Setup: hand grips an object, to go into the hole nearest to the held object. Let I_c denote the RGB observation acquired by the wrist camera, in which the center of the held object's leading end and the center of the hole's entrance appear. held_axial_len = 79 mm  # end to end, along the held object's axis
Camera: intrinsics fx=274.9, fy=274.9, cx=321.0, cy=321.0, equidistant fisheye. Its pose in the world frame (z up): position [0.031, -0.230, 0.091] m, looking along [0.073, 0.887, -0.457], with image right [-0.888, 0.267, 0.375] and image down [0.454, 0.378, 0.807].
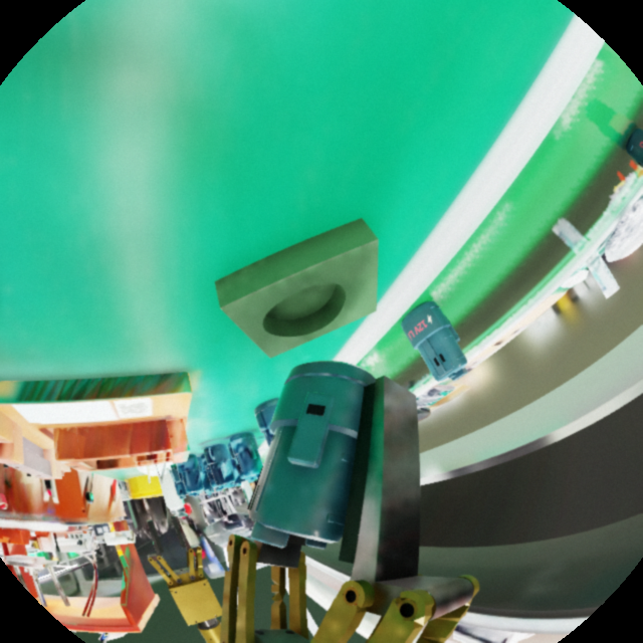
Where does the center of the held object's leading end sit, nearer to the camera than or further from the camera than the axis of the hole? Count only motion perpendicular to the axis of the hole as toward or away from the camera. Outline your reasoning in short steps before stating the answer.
Leading end at (336, 383), hole at (306, 313)
Gap along the axis ≈ 40.6 mm
Pushed straight in, it lands at (306, 316)
Its miss has a component of 2.5 px further from the camera
Scale that way ≈ 0.91 px/mm
Offset = 2.5 / 0.91 = 2.7 mm
So: Further
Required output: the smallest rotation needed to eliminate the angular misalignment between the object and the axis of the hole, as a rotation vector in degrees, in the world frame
[-26, -29, 0]
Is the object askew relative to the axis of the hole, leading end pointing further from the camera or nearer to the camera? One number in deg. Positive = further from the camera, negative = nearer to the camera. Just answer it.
24
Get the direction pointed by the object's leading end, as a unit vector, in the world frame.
[-0.46, 0.42, -0.78]
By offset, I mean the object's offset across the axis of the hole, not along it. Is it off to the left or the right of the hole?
left
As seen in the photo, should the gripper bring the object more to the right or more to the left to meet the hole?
It should bring it more to the right.
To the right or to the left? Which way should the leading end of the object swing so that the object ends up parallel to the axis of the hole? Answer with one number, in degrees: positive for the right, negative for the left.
-31
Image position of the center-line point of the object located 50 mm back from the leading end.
(310, 482)
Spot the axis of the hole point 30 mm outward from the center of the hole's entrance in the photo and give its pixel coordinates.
(328, 362)
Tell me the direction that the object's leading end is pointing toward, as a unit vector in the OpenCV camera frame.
[0.23, -0.68, 0.69]
